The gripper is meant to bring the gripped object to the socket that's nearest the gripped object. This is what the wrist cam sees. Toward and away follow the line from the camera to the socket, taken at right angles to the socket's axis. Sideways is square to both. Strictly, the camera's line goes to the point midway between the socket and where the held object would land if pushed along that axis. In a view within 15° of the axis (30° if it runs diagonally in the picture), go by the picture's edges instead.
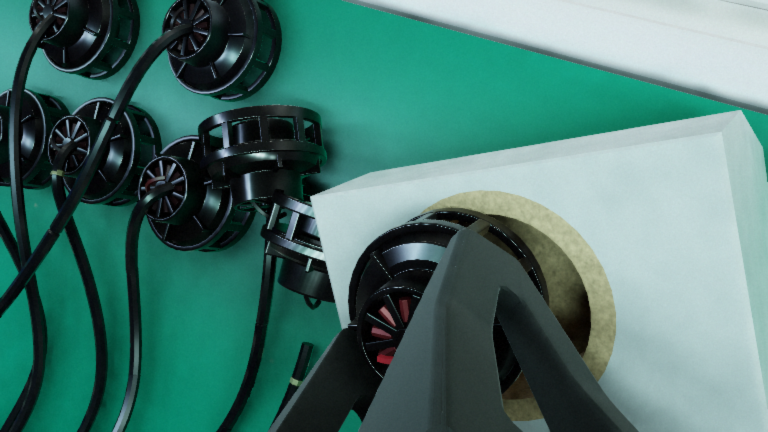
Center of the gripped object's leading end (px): (461, 295)
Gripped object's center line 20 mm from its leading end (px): (420, 330)
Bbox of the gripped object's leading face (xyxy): [380, 206, 549, 381]
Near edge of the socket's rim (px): (563, 250)
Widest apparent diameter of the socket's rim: 198 px
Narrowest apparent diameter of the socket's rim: 170 px
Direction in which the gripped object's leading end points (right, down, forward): [0.46, -0.24, 0.85]
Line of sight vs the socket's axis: 30 degrees
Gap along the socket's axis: 0.7 mm
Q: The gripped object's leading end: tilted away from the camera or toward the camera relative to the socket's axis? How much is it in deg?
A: 0 degrees
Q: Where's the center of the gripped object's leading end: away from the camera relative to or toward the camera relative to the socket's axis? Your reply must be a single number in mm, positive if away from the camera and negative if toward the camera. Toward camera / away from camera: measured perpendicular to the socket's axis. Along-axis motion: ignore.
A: +3.6
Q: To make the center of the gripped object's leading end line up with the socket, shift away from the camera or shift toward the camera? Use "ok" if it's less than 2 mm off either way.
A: Toward
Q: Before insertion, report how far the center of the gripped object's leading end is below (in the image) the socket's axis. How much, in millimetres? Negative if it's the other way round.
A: -6.4
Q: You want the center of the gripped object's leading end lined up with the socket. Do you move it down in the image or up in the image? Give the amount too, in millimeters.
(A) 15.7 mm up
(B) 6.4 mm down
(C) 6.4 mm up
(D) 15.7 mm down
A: B
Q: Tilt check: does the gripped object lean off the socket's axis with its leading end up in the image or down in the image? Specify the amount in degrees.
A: Up, 1 degree
